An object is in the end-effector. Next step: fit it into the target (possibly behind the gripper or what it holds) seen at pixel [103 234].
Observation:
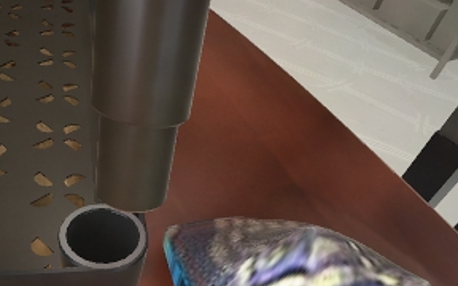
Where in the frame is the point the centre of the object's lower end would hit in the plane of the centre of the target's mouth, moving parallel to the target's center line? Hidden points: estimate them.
x=126, y=227
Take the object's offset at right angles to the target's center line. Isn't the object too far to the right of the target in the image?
Yes
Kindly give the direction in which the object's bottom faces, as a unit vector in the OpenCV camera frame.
[-0.19, 0.82, 0.54]
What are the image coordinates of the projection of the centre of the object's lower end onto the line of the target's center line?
x=105, y=201
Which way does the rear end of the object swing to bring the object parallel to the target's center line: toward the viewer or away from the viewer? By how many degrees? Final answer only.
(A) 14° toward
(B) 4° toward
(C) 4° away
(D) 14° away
A
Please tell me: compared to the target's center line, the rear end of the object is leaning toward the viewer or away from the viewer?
Away
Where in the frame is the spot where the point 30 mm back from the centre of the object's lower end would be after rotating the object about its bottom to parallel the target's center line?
x=149, y=44
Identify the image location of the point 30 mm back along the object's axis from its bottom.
x=150, y=28
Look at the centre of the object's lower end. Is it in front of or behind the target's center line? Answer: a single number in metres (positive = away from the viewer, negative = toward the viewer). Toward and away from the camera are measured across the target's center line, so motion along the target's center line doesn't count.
+0.0025
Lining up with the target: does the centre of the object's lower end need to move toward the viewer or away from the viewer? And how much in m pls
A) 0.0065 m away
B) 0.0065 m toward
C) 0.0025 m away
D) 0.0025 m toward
D
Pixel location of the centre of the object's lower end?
x=130, y=195
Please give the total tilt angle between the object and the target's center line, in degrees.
14°
